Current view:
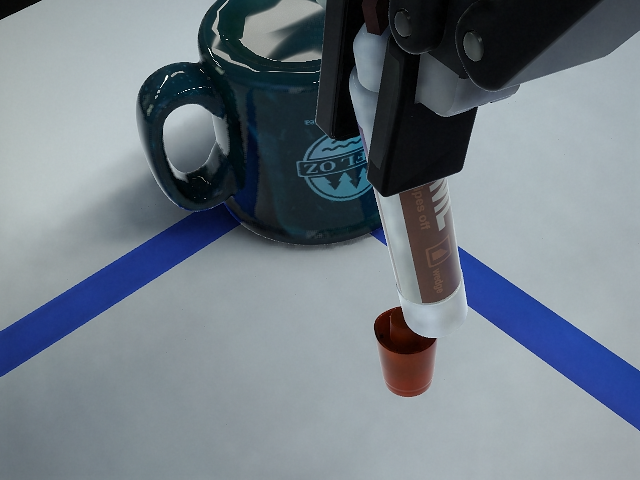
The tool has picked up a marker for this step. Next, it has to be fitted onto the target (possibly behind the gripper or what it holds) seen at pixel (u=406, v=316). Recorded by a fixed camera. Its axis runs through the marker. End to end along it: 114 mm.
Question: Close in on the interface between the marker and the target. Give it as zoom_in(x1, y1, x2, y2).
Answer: zoom_in(360, 210, 510, 360)
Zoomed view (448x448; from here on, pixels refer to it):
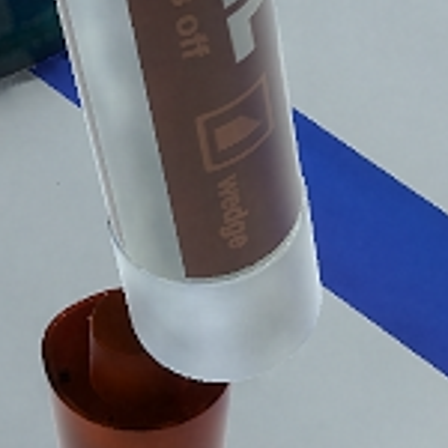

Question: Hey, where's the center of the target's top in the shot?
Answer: (138, 319)

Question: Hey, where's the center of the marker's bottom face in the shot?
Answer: (225, 301)

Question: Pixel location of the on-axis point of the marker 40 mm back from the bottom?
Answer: (174, 41)

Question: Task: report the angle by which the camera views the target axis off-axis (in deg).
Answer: 41 deg

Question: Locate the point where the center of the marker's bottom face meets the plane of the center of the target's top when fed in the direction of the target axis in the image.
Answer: (225, 336)

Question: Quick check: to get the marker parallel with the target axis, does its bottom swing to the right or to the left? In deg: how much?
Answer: Left, 6 deg

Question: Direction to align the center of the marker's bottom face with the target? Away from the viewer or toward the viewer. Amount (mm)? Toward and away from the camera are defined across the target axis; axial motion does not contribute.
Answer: Away, 2 mm

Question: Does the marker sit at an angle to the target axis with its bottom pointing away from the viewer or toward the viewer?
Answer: Away

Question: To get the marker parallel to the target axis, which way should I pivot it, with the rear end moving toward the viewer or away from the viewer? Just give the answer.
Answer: Away
